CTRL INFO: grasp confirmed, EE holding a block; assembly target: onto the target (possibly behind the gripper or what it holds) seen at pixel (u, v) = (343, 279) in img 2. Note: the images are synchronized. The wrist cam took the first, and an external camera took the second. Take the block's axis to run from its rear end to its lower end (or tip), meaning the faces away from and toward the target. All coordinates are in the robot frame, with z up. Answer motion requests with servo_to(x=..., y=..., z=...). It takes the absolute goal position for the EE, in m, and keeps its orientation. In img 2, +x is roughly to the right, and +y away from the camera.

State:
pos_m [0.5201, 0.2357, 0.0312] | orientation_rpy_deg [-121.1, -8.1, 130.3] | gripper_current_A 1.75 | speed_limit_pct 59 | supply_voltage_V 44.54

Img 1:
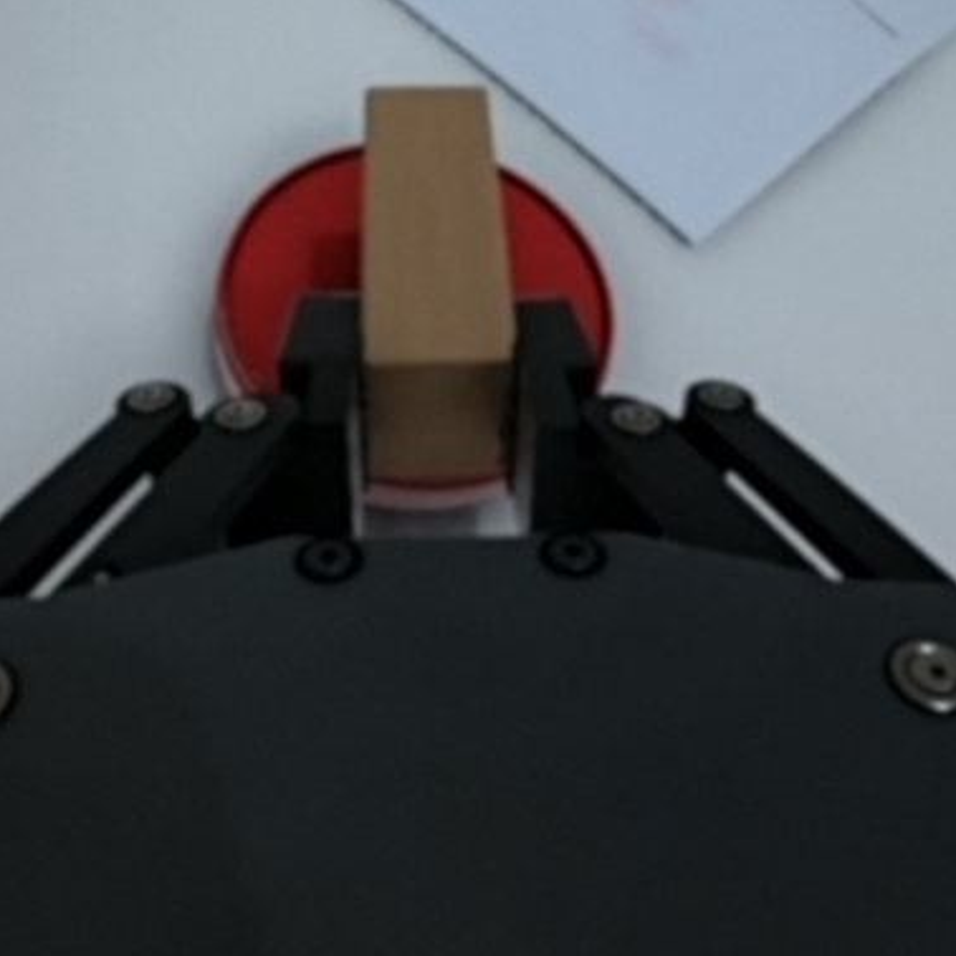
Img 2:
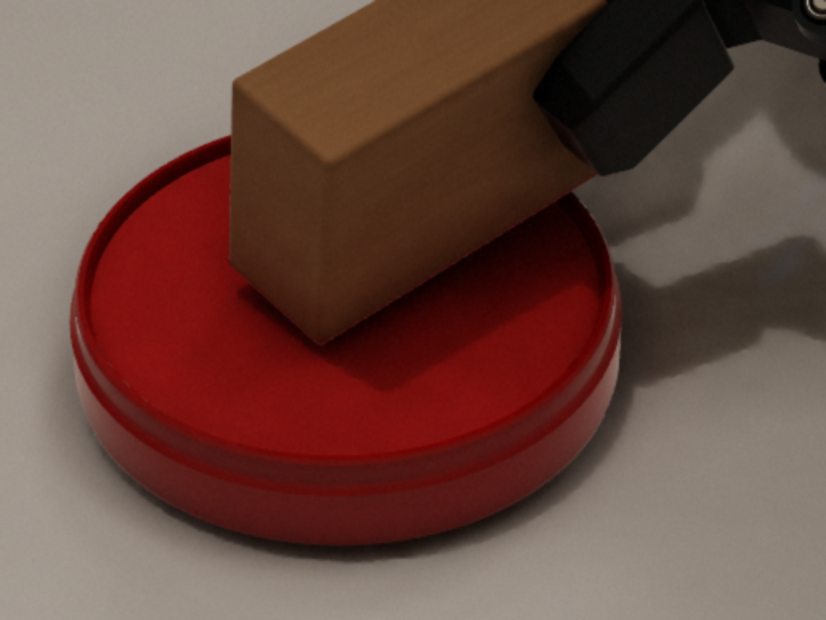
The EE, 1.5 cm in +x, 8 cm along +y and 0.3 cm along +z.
servo_to(x=0.5351, y=0.3157, z=0.0342)
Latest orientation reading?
[-121.1, -8.1, 130.3]
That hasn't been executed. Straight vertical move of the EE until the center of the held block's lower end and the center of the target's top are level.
servo_to(x=0.5201, y=0.2357, z=0.0281)
